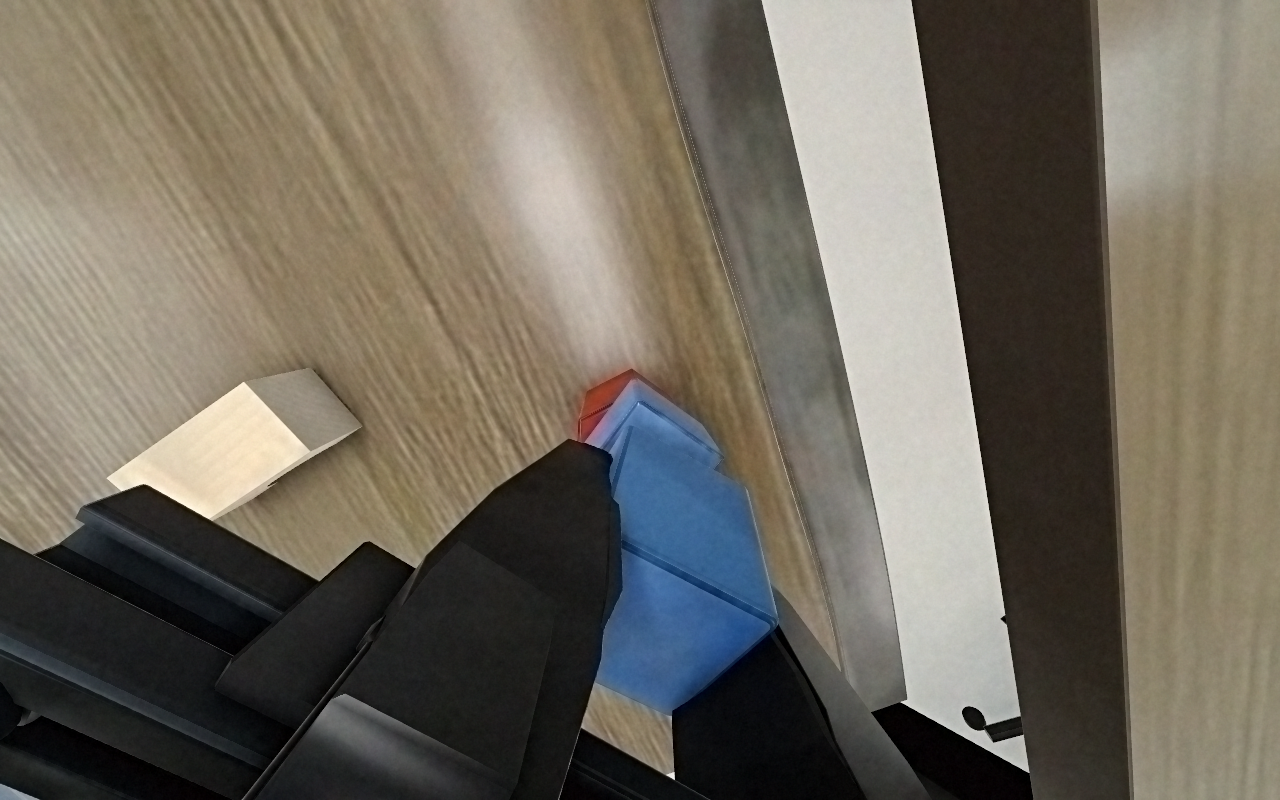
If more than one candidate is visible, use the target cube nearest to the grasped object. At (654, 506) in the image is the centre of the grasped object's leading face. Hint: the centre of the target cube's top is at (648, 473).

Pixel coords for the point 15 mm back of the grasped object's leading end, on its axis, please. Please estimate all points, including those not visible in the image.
(648, 559)
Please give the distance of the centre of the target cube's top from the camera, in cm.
9.9 cm
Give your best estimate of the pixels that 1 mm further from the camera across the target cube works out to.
3.6
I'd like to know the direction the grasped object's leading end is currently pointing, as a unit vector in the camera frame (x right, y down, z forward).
[0.11, -0.39, 0.91]
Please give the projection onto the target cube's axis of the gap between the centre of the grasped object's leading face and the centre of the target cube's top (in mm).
15.5 mm
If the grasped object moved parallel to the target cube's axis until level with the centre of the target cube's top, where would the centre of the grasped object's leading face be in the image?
(648, 474)
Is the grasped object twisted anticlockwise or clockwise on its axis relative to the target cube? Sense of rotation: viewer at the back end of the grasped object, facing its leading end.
Anticlockwise
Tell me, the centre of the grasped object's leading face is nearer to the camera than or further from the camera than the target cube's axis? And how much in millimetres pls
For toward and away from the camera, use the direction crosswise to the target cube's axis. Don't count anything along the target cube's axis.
Further, 0.3 mm
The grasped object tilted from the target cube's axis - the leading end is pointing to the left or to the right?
Right
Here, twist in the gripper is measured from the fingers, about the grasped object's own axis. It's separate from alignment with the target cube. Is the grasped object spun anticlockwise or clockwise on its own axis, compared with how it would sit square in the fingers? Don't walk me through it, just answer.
Anticlockwise
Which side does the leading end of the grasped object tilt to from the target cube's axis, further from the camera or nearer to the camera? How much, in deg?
Nearer, 7°
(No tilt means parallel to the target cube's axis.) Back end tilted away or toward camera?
away
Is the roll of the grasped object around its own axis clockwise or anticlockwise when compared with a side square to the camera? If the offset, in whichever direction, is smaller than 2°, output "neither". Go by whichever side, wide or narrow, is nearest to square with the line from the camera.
Clockwise
